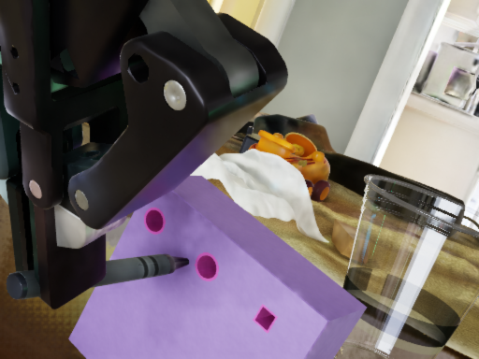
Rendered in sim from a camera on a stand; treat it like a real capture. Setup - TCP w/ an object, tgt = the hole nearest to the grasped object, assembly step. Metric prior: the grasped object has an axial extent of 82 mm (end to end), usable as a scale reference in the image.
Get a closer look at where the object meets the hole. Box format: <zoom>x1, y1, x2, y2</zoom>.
<zoom>110, 210, 240, 340</zoom>
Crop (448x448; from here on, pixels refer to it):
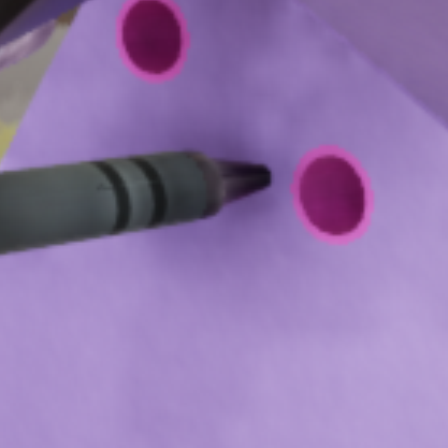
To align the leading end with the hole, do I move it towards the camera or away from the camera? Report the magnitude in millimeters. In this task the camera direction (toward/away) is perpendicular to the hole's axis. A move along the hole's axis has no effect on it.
8.5 mm towards
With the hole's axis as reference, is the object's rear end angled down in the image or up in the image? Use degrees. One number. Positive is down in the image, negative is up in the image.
1
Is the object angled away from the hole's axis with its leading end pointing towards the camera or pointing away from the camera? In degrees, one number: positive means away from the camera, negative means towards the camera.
-1
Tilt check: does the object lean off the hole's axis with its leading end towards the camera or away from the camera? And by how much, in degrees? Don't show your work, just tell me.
1 degree towards
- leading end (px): [265, 175]
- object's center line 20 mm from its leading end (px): [147, 194]
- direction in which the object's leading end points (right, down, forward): [0.55, 0.00, 0.83]
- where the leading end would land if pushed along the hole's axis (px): [266, 175]
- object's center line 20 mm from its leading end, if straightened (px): [150, 191]
